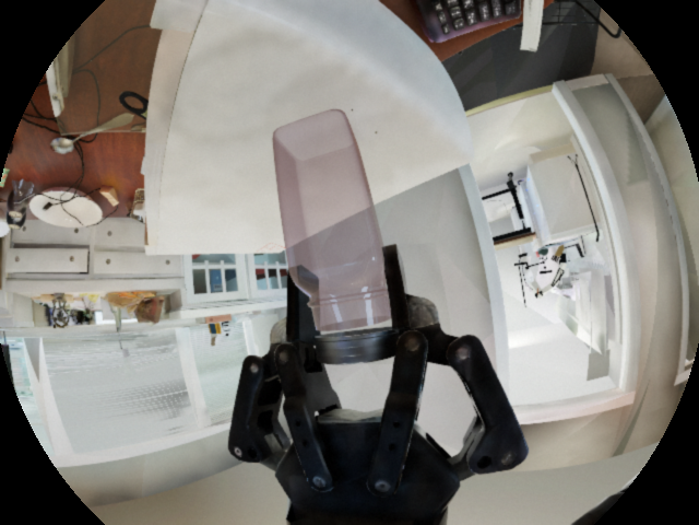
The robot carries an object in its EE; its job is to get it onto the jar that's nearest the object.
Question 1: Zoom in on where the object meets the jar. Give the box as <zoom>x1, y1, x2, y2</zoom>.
<zoom>250, 220, 420, 390</zoom>
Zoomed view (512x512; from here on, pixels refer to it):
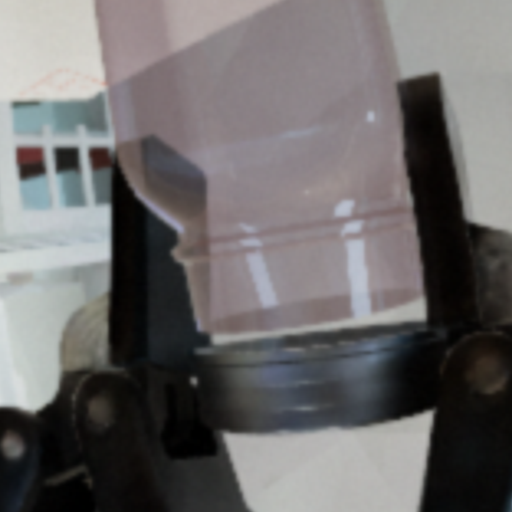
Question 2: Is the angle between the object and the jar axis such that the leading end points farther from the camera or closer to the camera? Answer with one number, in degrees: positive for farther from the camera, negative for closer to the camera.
+5
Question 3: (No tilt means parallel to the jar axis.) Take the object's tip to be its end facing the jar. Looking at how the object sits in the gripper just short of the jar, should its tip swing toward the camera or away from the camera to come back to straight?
Its tip should swing 5° toward the camera.
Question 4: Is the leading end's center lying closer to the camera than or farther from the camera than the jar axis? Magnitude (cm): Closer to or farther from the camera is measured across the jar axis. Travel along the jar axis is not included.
Can't tell exactly from this view: probably between 0.80 cm closer and 1.20 cm farther. A closer look or another angle would help.
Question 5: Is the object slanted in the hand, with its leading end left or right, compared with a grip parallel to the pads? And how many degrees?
right, 1°
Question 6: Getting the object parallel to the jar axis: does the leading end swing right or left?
left
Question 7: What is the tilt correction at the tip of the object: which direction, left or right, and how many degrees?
Left, 3°
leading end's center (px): (319, 336)
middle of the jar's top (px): (313, 310)
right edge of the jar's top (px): (429, 290)
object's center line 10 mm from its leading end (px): (326, 397)
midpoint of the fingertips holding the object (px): (288, 124)
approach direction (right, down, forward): [-0.16, -0.98, 0.13]
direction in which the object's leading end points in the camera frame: [-0.12, -0.97, 0.22]
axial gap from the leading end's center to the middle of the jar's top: 0.46 cm
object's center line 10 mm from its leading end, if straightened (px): (329, 395)
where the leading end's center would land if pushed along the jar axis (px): (314, 309)
